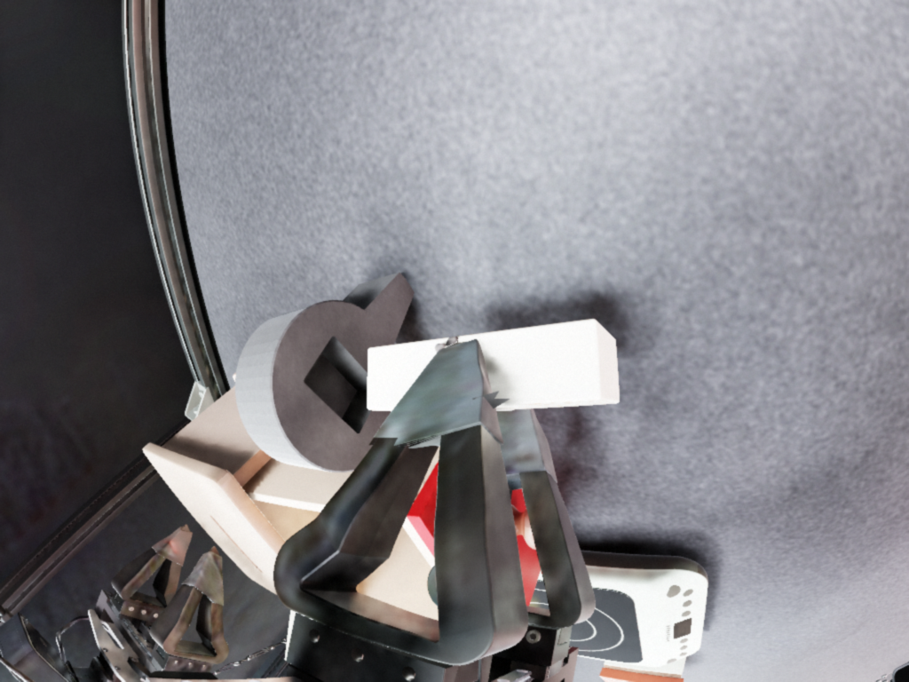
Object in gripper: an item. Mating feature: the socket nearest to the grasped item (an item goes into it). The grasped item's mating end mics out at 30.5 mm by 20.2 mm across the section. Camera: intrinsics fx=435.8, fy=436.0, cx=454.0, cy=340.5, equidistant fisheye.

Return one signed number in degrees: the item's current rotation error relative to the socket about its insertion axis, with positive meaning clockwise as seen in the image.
-35
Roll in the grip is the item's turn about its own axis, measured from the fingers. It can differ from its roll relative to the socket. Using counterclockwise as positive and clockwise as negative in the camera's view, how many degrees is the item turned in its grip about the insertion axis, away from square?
+19°
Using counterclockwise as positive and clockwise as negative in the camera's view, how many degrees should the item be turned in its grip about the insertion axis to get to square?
-19°
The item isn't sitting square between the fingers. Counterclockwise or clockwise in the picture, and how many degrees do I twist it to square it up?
Clockwise, 19°
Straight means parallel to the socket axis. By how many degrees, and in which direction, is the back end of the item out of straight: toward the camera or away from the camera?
6°, away from the camera
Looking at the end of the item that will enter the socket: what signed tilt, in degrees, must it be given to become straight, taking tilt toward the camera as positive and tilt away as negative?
-6°
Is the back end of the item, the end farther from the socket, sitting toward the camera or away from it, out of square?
Away from it
